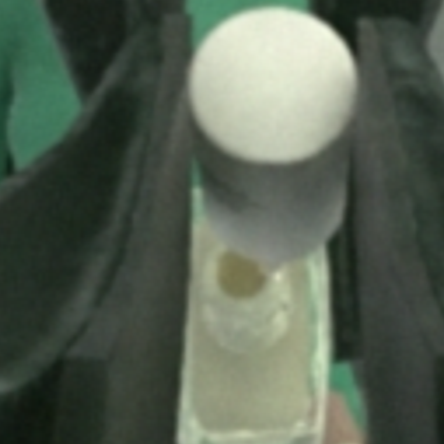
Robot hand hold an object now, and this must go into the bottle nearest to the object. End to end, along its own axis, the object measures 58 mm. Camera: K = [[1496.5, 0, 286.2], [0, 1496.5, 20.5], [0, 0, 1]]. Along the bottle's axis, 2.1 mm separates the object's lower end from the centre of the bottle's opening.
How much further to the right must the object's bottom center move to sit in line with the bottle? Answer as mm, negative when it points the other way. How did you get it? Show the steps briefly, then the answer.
Bottom at (274, 265), bottle at (242, 271)
Gap along the axis ≈ 2.1 mm
Pushed straight in, it lands at (275, 271)
Its miss has a component of 32.9 px to the right
Scale that way ≈ 7.95 px/mm
Offset = 32.9 / 7.95 = 4.1 mm
Answer: -4.1
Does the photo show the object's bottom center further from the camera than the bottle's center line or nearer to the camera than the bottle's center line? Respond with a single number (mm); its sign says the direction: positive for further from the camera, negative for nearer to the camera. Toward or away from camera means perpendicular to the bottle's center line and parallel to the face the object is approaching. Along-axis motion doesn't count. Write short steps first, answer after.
Bottom at (274, 265), bottle at (242, 271)
Gap along the axis ≈ 2.1 mm
Pushed straight in, it lands at (275, 271)
Its miss has a component of 3.3 px nearer to the camera
Scale that way ≈ 7.58 px/mm
Offset = 3.3 / 7.58 = 0.4 mm
Answer: -0.4
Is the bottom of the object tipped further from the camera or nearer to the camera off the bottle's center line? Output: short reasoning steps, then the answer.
If it were straight, the object would be seen about 20° from end-on
It's seen about 16° from end-on
Its top leans 20 - 16 = 4° nearer to the camera, so its bottom points further from the camera
Answer: further
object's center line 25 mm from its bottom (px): (273, 200)
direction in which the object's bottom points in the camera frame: [0.00, 0.43, 0.90]
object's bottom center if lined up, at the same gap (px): (241, 265)
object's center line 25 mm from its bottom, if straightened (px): (270, 186)
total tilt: 4 degrees
